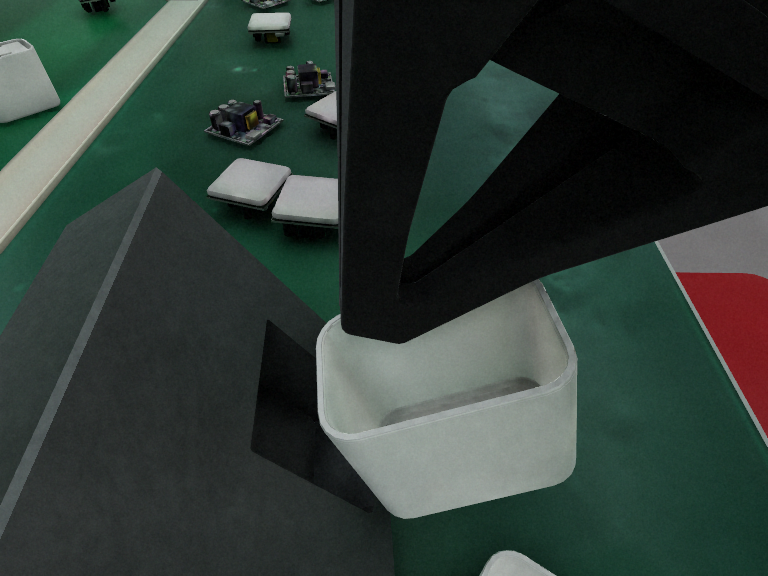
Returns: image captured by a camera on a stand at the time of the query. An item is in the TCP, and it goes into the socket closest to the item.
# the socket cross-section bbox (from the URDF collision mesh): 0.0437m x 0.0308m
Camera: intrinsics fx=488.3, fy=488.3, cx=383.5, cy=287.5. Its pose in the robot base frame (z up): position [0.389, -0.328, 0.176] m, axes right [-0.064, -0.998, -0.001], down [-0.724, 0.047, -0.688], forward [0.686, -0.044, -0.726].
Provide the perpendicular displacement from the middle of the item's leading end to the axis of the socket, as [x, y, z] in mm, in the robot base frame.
[4.6, -0.2, -0.3]

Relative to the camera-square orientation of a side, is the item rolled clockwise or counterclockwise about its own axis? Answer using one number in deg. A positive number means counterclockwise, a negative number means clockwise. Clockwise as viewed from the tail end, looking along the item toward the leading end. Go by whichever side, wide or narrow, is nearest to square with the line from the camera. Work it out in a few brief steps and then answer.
Across its leading end, its midline runs from [347, 382] to [355, 481]
Square to the camera, that would run from [339, 375] to [363, 484]
So it's rolled about 30° clockwise
=> -30

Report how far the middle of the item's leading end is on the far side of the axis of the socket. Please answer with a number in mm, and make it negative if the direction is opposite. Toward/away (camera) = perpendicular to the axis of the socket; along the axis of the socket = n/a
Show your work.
Leading end at [351, 428], socket at [322, 420]
Gap along the axis ≈ 7.9 mm
Pushed straight in, it lands at [321, 438]
Its miss has a component of 6.5 px toward the camera
Scale that way ≈ 2.34 px/mm
Offset = 6.5 / 2.34 = 2.8 mm
=> -2.8

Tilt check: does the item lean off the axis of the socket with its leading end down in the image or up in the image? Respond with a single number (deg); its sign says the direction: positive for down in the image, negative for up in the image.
-4

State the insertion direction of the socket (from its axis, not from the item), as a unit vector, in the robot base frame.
[0.00, 0.87, -0.50]

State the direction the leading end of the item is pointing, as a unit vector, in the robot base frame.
[-0.06, 0.96, -0.27]

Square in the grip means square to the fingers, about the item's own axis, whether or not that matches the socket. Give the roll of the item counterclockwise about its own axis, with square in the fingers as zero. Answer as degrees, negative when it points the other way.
0

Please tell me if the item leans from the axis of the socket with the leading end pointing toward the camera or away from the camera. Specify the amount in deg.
Toward, 14 deg
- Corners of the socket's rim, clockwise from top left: [267, 318], [368, 401], [374, 516], [249, 450]
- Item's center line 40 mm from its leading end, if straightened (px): [528, 367]
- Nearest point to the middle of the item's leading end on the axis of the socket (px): [351, 410]
